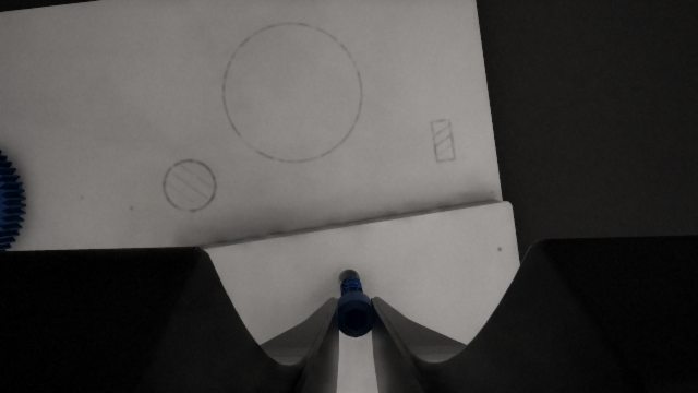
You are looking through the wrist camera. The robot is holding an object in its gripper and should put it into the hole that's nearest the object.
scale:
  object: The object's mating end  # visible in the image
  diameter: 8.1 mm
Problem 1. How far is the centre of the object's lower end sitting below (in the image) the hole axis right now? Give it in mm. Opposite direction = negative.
-1.1

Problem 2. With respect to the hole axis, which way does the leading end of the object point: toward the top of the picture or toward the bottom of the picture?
Up

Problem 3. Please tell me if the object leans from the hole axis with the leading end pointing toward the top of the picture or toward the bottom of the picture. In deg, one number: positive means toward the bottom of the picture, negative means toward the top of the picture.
-7

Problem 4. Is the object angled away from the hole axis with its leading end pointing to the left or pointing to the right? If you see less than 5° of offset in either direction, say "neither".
neither

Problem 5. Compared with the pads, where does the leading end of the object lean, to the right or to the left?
Left

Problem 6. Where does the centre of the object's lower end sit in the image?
(351, 286)

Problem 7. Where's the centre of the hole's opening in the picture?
(349, 280)

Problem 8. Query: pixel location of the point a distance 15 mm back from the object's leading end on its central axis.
(353, 302)

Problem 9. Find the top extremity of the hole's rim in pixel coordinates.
(349, 269)

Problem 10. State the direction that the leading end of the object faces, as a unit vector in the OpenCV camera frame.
[-0.05, -0.14, 0.99]

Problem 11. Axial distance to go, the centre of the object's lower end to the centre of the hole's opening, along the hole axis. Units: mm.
Can't tell exactly from nearly end-on: probably 9 to 27 mm. A look from the side would settle it.

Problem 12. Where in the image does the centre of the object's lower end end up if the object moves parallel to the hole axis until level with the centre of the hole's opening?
(348, 277)
